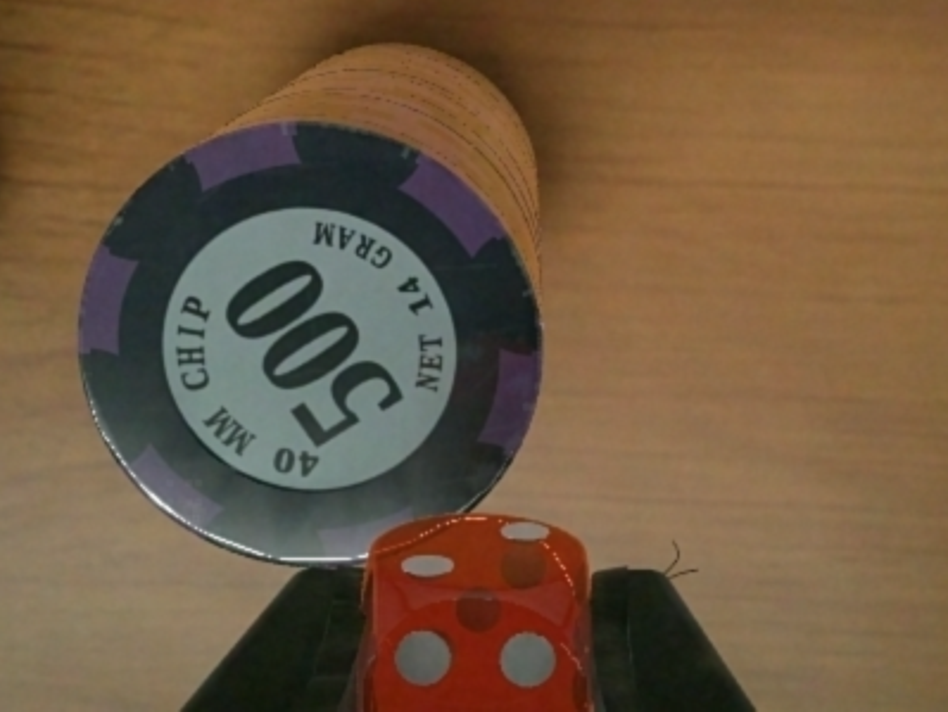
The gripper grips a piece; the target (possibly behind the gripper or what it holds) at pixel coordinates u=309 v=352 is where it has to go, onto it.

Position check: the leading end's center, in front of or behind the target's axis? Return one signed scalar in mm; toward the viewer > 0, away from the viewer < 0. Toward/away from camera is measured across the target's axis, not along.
-13
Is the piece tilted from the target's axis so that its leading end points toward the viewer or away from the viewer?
away
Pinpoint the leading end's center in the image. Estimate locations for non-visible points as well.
(478, 609)
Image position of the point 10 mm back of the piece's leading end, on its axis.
(476, 668)
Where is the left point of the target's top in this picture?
(78, 299)
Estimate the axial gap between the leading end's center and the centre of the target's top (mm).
12
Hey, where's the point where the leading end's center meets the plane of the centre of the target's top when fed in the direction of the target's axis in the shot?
(482, 539)
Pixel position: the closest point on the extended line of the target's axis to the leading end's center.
(284, 401)
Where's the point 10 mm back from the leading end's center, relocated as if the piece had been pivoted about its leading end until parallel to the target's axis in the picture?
(474, 684)
